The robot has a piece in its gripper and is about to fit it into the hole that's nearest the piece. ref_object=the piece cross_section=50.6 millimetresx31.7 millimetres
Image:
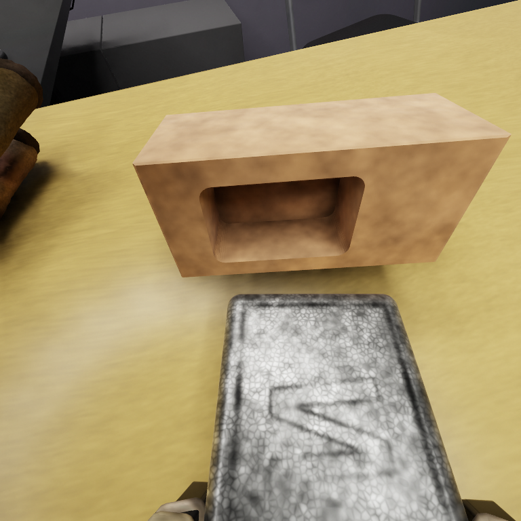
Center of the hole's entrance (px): (281, 225)
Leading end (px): (305, 312)
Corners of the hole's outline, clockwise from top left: (195, 187), (367, 175), (348, 255), (216, 263)
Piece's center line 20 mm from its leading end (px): (310, 373)
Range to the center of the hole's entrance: 9.2 cm
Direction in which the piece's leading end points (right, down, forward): [0.02, -0.80, 0.60]
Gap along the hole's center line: 22.9 mm
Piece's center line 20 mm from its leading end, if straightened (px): (314, 370)
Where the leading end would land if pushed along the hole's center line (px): (297, 263)
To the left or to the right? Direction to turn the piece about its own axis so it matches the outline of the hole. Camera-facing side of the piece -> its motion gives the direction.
Left
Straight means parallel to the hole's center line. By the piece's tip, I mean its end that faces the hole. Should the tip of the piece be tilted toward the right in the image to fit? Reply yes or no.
no
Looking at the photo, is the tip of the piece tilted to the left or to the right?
To the right.
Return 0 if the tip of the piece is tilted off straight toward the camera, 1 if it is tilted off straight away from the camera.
0
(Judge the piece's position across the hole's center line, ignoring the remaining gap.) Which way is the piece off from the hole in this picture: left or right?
right
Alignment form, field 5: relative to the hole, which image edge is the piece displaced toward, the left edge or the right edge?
Right edge
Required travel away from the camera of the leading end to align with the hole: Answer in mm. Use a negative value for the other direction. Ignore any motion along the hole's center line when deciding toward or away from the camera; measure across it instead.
-20.7
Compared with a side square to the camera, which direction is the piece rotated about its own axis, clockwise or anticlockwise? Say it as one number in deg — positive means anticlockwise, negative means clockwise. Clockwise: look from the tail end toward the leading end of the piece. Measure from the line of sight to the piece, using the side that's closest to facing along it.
-8.5
